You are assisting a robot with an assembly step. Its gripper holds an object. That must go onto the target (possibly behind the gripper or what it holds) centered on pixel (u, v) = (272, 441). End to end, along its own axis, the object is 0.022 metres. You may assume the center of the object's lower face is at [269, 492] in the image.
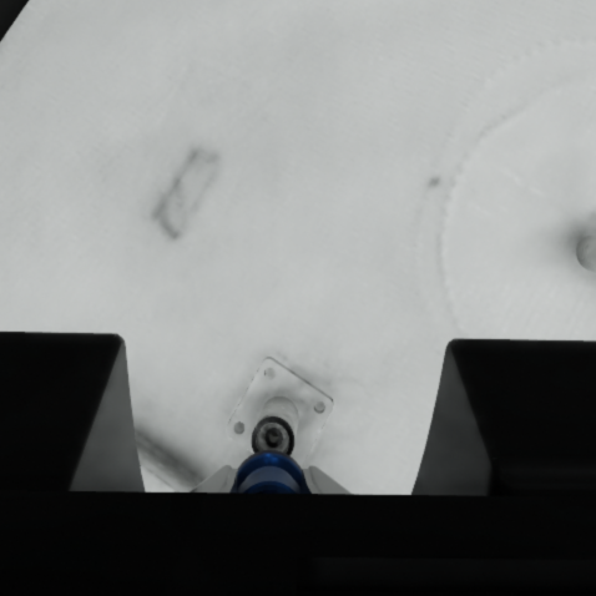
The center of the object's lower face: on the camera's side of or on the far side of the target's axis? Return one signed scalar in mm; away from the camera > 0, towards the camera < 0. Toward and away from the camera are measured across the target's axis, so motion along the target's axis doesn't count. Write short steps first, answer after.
Leading end at [269, 492], target at [272, 441]
Gap along the axis ≈ 3.6 mm
Pushed straight on, it lands at [270, 484]
Its miss has a component of 41.8 px away from the camera
Scale that way ≈ 5.81 px/mm
Offset = 41.8 / 5.81 = 7.2 mm
So: 7.2

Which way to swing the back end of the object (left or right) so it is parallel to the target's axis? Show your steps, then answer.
Leading end at [269, 492]
10 mm back along its center line: [268, 514]
If it were straight, that would be at [263, 515]
The difference has a component of 5.2 px right
At about 5.82 px/mm, that's 5.2 / 5.82 = 0.9 mm
Its back end leans asin(0.9 / 10) = 5° that way, so its leading end points left
So: Left
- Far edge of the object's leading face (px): [257, 535]
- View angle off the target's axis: 17°
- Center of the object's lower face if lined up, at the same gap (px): [270, 447]
